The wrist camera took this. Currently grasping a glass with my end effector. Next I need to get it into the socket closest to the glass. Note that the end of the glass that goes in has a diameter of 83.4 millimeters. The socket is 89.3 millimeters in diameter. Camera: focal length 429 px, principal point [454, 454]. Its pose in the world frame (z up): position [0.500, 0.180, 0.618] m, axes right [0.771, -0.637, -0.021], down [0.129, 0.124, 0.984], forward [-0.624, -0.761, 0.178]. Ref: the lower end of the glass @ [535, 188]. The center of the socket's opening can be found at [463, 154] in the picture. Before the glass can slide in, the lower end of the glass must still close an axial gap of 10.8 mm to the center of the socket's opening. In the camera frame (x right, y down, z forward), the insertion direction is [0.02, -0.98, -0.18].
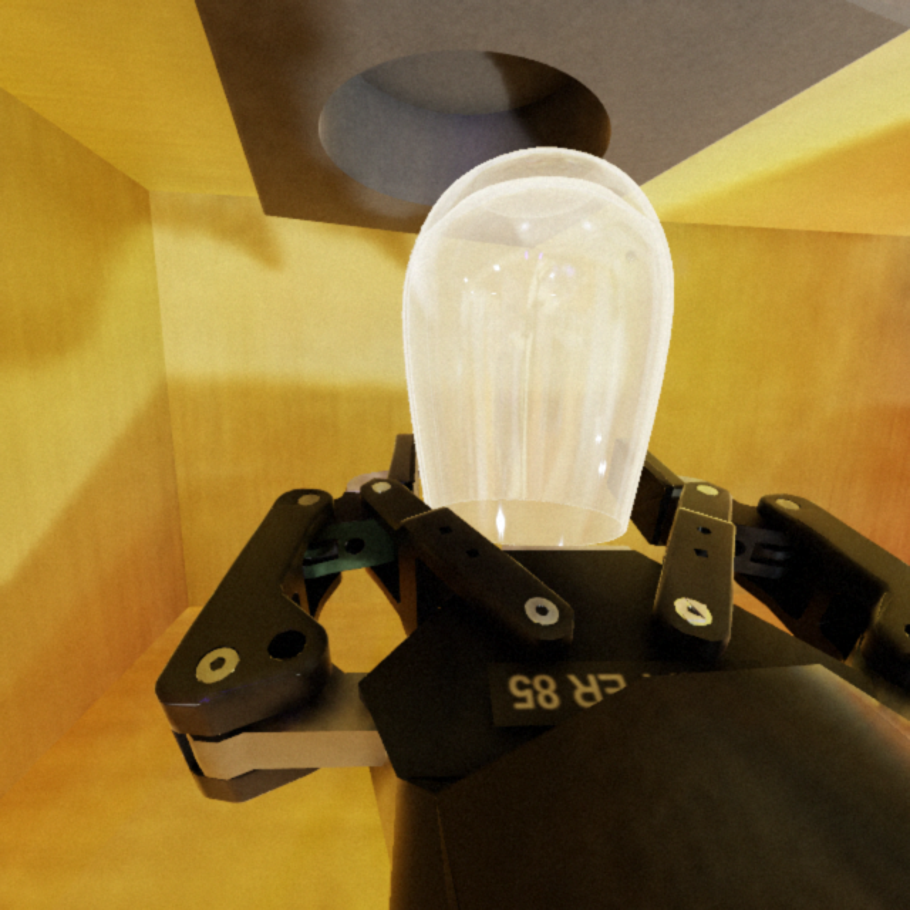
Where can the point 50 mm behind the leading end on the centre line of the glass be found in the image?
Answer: [529, 347]

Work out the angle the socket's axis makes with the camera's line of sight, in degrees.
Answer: 65°

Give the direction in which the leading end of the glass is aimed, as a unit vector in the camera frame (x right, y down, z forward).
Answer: [0.02, -1.00, -0.09]

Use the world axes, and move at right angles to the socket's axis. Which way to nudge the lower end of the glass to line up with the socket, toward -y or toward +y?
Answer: +y

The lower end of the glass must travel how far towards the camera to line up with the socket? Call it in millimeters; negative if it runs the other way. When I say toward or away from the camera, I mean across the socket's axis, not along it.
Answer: -1.1

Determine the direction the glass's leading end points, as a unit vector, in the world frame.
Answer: [-0.05, -0.07, -1.00]

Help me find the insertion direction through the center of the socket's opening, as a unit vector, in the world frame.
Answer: [0.00, 0.00, -1.00]

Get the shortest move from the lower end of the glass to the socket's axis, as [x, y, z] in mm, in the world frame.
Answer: [-19.8, 12.4, 0.0]

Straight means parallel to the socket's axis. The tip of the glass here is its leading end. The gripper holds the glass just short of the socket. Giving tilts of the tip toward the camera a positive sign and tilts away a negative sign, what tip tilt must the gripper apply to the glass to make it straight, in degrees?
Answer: +5°

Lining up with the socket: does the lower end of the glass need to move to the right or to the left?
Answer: left

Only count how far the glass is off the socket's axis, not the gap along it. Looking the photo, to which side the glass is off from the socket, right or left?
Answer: Right
